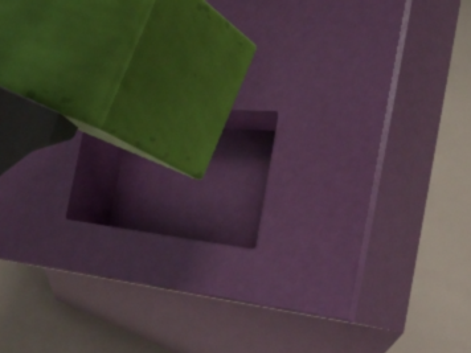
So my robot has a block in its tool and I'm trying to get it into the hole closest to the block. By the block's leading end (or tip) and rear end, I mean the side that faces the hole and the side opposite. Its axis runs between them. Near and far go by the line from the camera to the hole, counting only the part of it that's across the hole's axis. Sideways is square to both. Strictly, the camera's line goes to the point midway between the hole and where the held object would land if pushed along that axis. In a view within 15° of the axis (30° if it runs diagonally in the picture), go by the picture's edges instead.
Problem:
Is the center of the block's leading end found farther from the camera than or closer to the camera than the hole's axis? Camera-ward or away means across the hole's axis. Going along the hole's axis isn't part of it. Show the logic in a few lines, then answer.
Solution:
Leading end at (127, 81), hole at (164, 171)
Gap along the axis ≈ 35.2 mm
Pushed straight in, it lands at (226, 132)
Its miss has a component of 40.8 px closer to the camera
Scale that way ≈ 2.94 px/mm
Offset = 40.8 / 2.94 = 13.9 mm
=> closer
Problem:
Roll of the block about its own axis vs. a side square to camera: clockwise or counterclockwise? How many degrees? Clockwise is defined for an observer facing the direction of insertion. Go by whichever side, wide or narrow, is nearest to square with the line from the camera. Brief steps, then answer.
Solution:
Across its leading end, its midline runs from (100, 142) to (154, 20)
Square to the camera, that would run from (93, 138) to (162, 23)
So it's rolled about 10° counterclockwise
=> 10° counterclockwise
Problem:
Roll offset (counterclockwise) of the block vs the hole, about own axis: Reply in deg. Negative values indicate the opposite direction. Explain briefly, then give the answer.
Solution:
Across its leading end, its midline runs from (100, 142) to (154, 20)
Matched to the hole, that would run from (111, 144) to (144, 19)
So it's rolled about 13° clockwise
=> -13
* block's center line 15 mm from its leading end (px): (75, 48)
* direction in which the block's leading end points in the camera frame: [0.45, 0.23, 0.86]
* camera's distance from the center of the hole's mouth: 20.1 cm
